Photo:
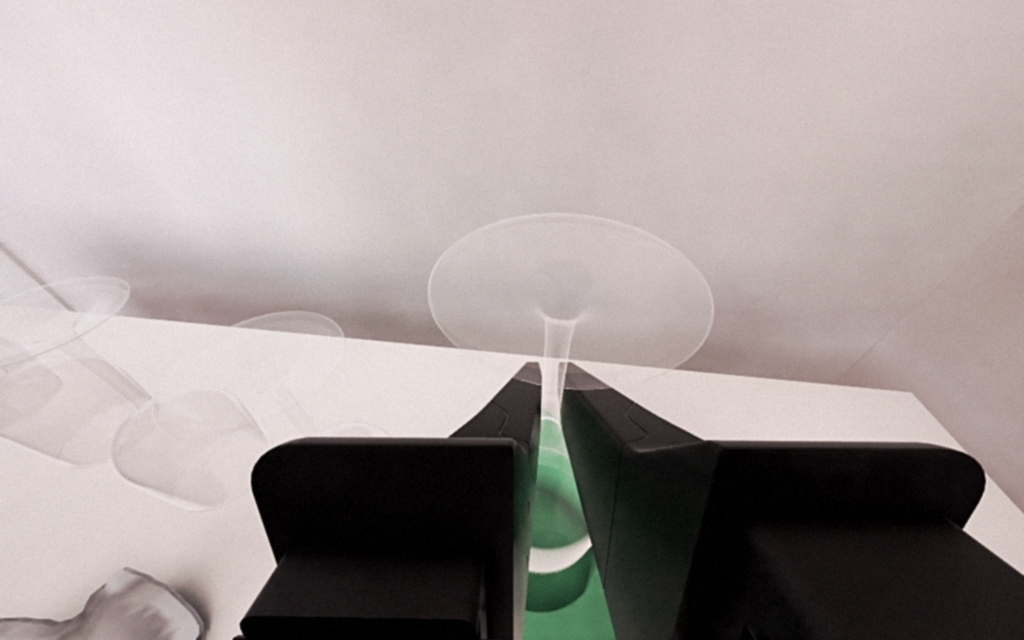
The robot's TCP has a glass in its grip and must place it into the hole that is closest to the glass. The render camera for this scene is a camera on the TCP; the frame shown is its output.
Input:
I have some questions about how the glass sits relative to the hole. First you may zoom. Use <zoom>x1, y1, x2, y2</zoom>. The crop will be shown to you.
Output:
<zoom>240, 140, 740, 640</zoom>
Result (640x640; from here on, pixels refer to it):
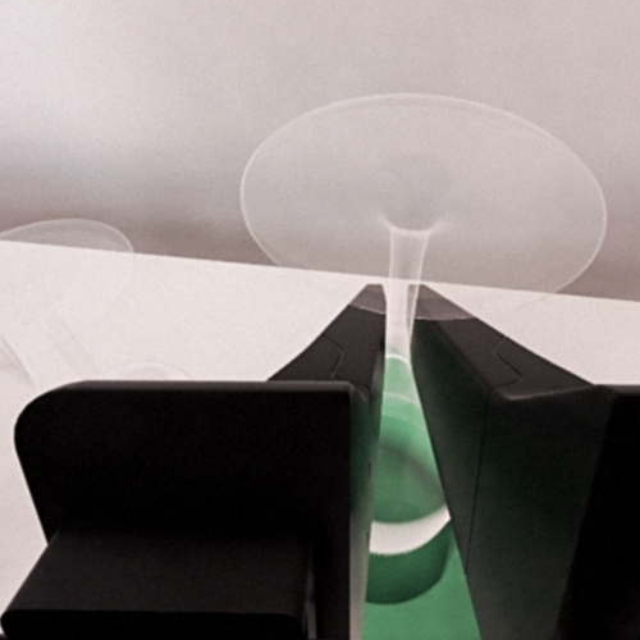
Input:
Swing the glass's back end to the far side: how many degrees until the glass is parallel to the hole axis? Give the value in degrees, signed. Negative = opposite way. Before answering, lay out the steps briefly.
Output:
Leading end at (382, 465)
50 mm back along its center line: (390, 404)
If it were straight, that would be at (390, 401)
The difference has a component of 2.9 px to the near side
At about 3.29 px/mm, that's 2.9 / 3.29 = 0.9 mm
Its back end leans asin(0.9 / 50) = 1° that way, so its leading end points to the far side
Final answer: 1
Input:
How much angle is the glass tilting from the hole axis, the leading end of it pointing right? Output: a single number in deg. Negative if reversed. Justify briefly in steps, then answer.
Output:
Leading end at (382, 465)
50 mm back along its center line: (390, 404)
If it were straight, that would be at (390, 401)
The difference has a component of 0.5 px right
At about 3.48 px/mm, that's 0.5 / 3.48 = 0.1 mm
Its back end leans asin(0.1 / 50) = 0° that way
Final answer: 0
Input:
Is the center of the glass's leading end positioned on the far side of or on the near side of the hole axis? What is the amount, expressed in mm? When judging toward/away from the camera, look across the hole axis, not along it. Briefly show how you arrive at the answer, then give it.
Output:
Leading end at (382, 465), hole at (379, 496)
Gap along the axis ≈ 1.9 mm
Pushed straight in, it lands at (382, 467)
Its miss has a component of 28.7 px to the far side
Scale that way ≈ 2.99 px/mm
Offset = 28.7 / 2.99 = 9.6 mm
Final answer: 9.6 mm to the far side
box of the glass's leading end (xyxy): [309, 395, 456, 556]
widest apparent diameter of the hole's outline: 190 px
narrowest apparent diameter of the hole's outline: 164 px
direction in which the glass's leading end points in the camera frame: [0.01, 0.73, 0.68]
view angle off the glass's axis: 19°
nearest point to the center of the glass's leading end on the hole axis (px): (380, 494)
